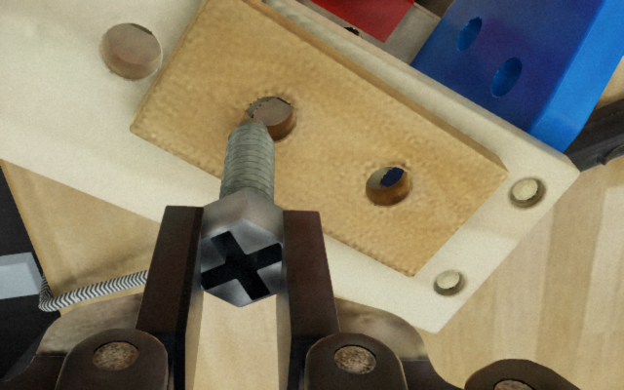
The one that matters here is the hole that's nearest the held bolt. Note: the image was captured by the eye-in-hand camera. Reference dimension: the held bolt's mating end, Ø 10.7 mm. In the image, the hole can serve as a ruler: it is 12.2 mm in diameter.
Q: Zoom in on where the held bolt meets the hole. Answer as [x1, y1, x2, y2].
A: [190, 80, 340, 230]
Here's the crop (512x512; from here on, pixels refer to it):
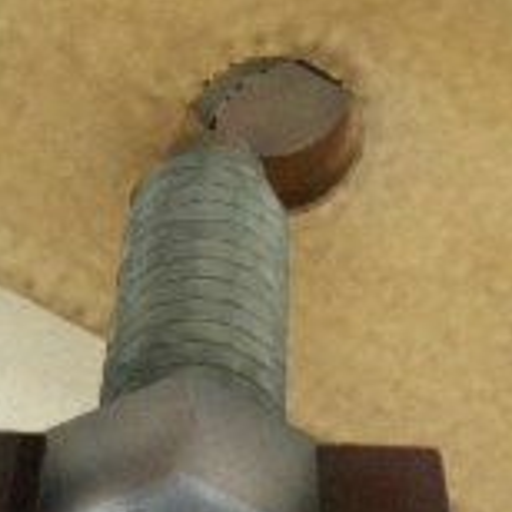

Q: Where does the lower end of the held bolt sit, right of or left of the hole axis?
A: left

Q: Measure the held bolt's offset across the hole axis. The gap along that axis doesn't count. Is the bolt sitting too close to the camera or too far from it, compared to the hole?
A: Too far

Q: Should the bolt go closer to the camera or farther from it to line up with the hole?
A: Closer

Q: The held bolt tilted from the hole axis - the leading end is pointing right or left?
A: right

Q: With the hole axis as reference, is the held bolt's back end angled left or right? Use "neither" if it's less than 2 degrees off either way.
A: left

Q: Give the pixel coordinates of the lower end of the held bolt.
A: (211, 173)

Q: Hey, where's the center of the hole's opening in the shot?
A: (273, 138)

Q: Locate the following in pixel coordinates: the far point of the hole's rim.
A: (278, 214)

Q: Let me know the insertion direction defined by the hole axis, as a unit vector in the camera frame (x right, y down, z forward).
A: [-0.09, -0.54, 0.84]

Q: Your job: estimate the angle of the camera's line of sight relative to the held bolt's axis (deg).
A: 27

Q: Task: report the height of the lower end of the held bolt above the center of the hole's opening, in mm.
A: 2.6

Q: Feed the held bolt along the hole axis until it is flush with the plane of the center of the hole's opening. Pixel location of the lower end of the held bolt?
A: (210, 156)

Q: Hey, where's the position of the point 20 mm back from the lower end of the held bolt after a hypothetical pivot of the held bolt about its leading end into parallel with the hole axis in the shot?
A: (218, 322)
